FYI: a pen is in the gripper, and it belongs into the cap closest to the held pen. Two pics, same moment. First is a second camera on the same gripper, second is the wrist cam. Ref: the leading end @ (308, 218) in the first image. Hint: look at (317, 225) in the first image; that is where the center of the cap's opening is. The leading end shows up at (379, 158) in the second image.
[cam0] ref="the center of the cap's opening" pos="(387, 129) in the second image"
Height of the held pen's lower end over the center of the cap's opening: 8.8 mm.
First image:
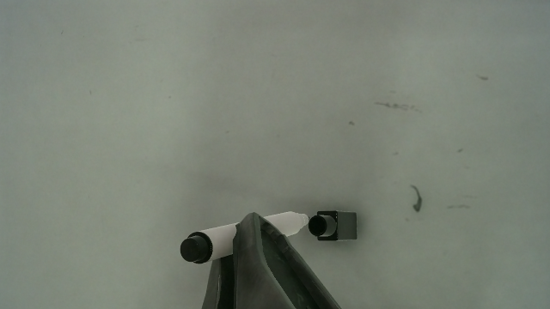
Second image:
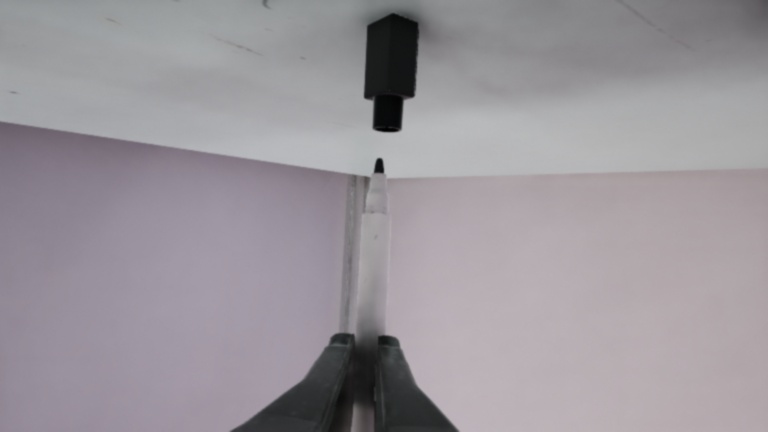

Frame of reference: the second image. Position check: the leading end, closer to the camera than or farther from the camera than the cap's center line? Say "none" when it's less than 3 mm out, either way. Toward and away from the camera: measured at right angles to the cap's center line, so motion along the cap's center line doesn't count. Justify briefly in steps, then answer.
The second image: leading end at (379, 158), cap at (387, 129)
The first image: leading end at (308, 218), cap at (317, 225)
Let g be the gap along the axis, d the offset away from the second image's camera, and s the offset to the right in the second image
s ≈ -1.9 mm
In the second image it looks 9.1 mm out along the axis: 0.98 g + 0.19 d = 9.1
In the first image it looks -3.1 mm across the axis (down is positive): -0.79 d + 0.62 s = -3.1
Solving: g = 8.8 mm, d = 2.4 mm
Final answer: none
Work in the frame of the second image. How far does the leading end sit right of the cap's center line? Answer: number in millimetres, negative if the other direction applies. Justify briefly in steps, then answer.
Leading end at (379, 158), cap at (387, 129)
Gap along the axis ≈ 8.8 mm
Pushed straight in, it lands at (381, 130)
Its miss has a component of 5.9 px left
Scale that way ≈ 3.19 px/mm
Offset = 5.9 / 3.19 = 1.8 mm
Final answer: -1.8
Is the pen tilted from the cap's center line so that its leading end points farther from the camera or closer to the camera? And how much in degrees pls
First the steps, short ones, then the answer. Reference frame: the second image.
If it were straight, the pen would be seen about 83° from end-on
It's seen about 74° from end-on
Its back end leans 83 - 74 = 9° closer to the camera, so its leading end points farther from the camera
Final answer: farther, 9°
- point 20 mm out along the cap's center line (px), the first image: (295, 225)
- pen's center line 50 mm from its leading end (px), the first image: (254, 232)
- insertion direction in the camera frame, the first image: [0.51, 0.12, 0.85]
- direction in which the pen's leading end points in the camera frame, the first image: [0.43, 0.01, 0.90]
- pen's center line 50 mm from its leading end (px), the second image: (371, 319)
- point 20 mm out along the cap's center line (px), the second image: (383, 193)
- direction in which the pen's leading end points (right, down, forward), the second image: [0.05, -0.99, 0.16]
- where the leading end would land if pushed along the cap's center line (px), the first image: (317, 218)
